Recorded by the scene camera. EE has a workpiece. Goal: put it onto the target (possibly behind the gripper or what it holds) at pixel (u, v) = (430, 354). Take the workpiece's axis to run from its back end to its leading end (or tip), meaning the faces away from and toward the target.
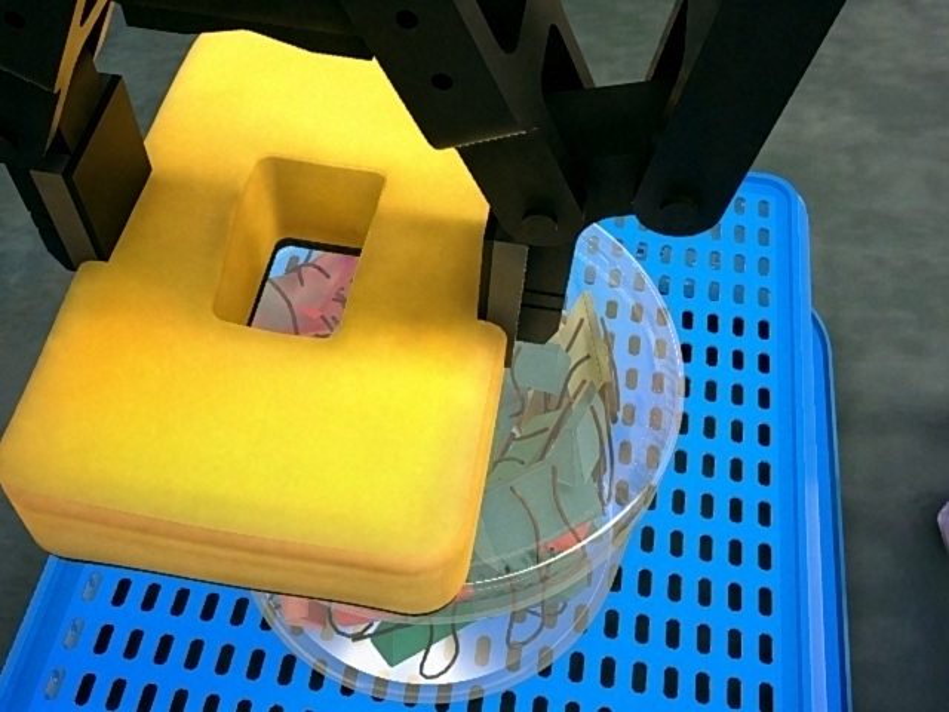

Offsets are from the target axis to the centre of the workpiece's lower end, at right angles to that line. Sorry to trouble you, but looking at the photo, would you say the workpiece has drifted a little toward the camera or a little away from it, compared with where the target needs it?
away
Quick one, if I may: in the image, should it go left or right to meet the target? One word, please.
right
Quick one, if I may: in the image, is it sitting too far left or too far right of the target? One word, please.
left
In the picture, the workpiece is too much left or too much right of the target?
Too much left
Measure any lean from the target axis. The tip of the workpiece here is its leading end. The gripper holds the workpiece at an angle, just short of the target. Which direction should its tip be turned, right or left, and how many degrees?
Right, 2 degrees
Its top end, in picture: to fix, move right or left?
left
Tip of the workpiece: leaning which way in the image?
Left
